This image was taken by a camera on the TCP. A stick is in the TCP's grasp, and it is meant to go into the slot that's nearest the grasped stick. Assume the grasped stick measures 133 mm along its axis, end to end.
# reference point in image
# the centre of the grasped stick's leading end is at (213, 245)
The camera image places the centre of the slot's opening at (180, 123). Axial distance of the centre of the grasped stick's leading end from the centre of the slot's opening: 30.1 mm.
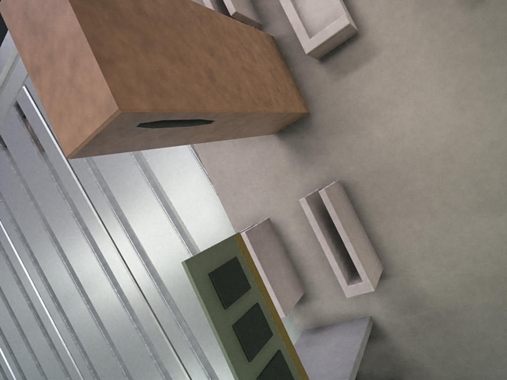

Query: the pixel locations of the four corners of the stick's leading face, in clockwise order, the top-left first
(181, 262), (236, 233), (239, 231), (184, 260)

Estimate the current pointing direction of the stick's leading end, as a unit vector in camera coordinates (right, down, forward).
[-0.43, -0.90, 0.07]

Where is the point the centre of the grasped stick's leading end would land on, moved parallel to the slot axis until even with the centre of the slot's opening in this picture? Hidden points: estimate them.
(167, 147)

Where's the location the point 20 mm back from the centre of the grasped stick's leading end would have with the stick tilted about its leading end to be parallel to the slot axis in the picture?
(244, 311)

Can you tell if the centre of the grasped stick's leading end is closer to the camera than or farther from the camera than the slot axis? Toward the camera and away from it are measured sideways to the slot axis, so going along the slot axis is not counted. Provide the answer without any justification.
Farther

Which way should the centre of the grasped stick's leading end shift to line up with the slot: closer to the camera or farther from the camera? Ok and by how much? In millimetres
15.5 mm closer

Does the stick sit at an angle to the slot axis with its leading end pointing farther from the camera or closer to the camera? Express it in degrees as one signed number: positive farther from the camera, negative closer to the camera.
1

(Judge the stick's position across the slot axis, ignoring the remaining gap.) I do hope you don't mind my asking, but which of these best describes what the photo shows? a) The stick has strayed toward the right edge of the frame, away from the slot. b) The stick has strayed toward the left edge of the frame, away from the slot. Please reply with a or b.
b

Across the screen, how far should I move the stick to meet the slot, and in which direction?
5.5 mm to the right
